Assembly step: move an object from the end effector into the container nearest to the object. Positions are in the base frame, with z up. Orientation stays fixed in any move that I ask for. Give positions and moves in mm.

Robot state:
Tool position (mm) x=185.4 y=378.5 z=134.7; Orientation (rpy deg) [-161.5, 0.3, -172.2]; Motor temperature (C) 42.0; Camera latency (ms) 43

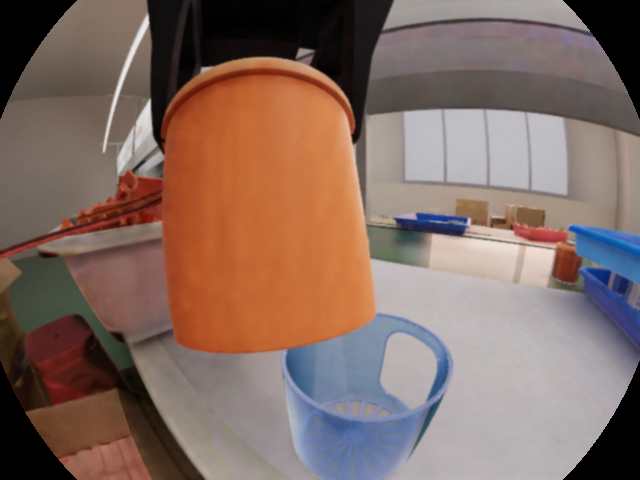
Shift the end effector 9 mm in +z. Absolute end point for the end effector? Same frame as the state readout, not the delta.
x=185.4 y=378.5 z=143.7
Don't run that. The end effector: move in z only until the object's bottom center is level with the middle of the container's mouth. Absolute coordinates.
x=185.4 y=378.5 z=117.6
